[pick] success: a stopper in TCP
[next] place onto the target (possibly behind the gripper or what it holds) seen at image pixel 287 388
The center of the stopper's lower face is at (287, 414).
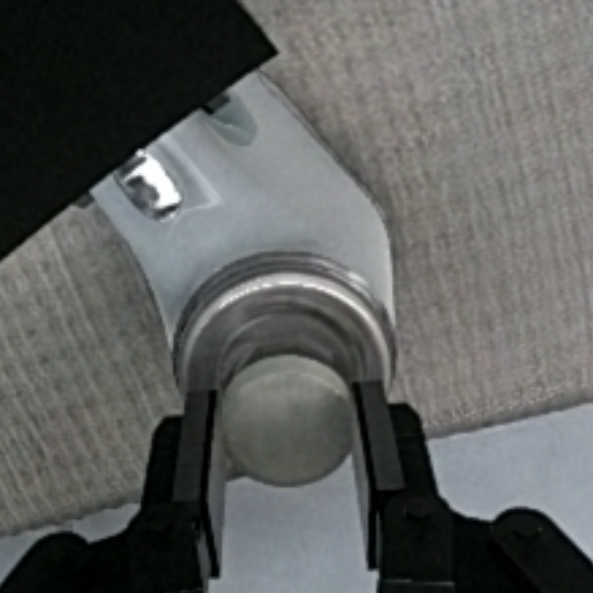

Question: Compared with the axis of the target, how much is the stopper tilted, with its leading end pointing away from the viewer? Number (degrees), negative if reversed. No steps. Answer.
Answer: -4.1

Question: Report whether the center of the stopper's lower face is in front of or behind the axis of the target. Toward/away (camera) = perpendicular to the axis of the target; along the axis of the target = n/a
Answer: Behind

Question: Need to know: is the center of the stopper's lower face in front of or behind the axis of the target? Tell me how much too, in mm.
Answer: 3.9 mm behind

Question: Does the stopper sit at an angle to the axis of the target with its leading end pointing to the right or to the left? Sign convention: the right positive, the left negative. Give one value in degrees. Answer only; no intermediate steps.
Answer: 1.6

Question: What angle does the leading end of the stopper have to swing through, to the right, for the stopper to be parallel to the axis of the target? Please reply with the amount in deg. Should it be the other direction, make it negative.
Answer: -1.6

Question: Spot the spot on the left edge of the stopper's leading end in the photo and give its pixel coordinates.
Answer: (221, 418)

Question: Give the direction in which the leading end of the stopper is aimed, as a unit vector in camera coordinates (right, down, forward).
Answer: [-0.01, -0.57, 0.82]

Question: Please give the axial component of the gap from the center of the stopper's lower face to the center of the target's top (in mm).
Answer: 5.5

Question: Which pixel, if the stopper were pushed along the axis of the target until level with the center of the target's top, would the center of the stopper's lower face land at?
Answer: (286, 403)
